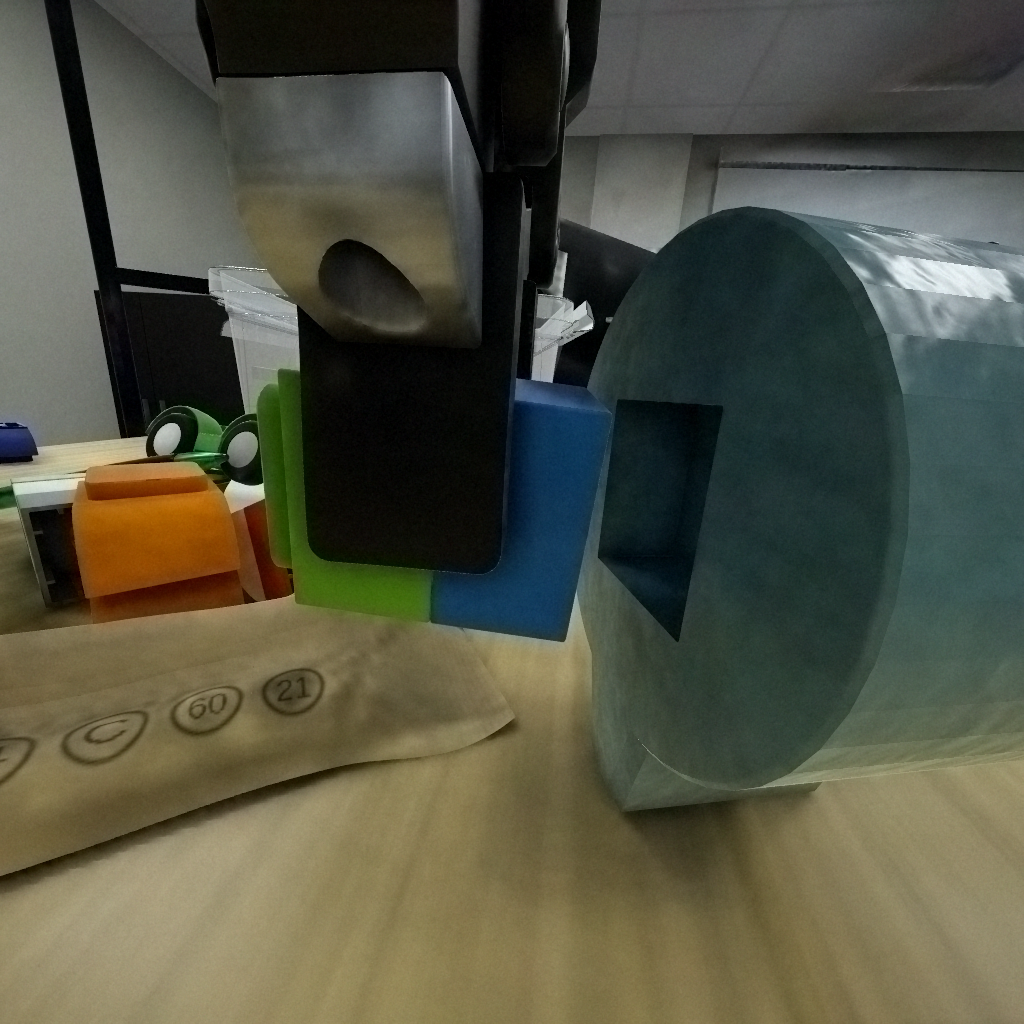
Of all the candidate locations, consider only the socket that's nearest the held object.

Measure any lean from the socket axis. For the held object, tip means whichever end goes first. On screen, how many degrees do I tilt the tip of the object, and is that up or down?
7°, up

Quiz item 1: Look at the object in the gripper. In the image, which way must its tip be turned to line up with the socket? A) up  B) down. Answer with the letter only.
A

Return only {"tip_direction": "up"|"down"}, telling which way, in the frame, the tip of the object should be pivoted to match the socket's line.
{"tip_direction": "up"}

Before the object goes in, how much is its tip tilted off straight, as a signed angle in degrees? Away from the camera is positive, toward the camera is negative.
-11°

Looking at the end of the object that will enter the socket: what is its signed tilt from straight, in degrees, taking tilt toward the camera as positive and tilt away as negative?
11°

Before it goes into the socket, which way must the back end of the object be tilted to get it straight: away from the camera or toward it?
The back end must be tilted 11° toward the camera.
